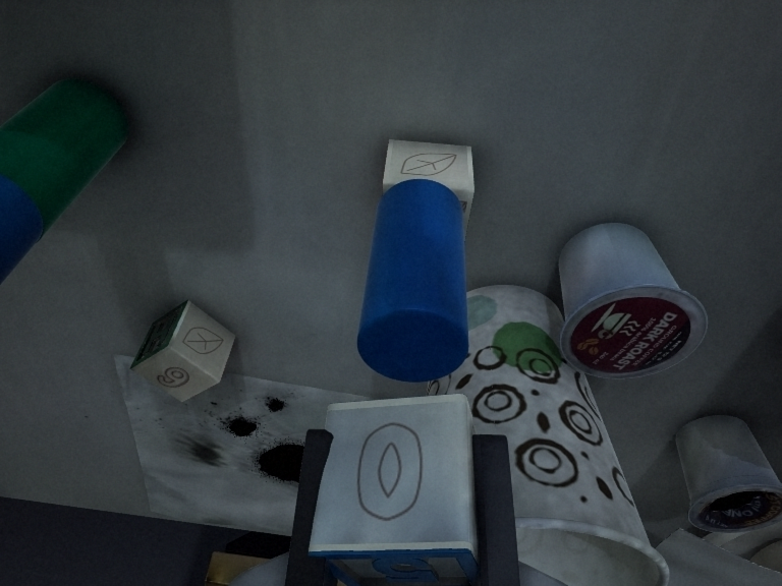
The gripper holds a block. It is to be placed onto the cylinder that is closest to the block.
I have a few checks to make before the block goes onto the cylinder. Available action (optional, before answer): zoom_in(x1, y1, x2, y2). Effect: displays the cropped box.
zoom_in(190, 136, 640, 586)
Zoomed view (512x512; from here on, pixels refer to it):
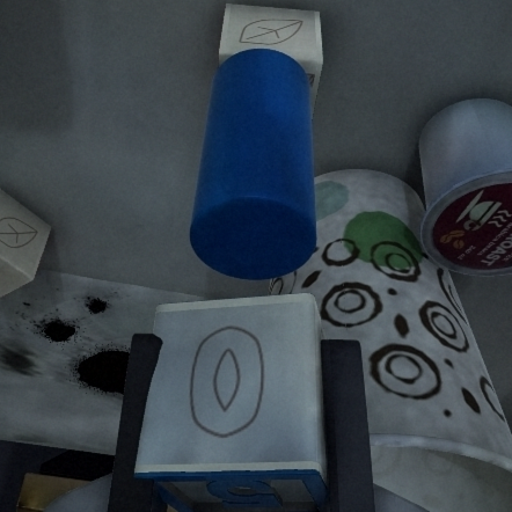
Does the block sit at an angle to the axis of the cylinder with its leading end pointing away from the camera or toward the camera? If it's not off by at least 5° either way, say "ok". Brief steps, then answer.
If it were straight, the block would be seen about 57° from end-on
It's seen about 65° from end-on
Its tail end leans 65 - 57 = 8° away from the camera, so its leading end points toward the camera
Answer: Toward
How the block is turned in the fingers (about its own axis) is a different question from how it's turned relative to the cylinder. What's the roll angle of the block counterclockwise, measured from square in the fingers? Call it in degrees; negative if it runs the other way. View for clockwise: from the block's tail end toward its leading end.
12
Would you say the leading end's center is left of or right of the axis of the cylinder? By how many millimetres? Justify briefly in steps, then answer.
Leading end at [249, 333], cylinder at [252, 241]
Gap along the axis ≈ 26.4 mm
Pushed straight on, it lands at [254, 233]
Its miss has a component of 1.0 px right
Scale that way ≈ 4.41 px/mm
Offset = 1.0 / 4.41 = 0.2 mm
Answer: 0.2 mm right
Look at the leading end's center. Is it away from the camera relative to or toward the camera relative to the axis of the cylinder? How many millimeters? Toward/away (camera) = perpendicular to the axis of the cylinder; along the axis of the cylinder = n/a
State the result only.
2.9 mm toward
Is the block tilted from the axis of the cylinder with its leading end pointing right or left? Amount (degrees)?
1° left
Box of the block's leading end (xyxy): [153, 291, 333, 367]
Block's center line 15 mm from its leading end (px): [246, 411]
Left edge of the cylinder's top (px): [188, 238]
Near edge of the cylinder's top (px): [254, 195]
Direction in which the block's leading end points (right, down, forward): [0.05, -0.78, 0.62]
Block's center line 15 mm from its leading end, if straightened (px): [245, 405]
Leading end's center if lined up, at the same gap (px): [247, 341]
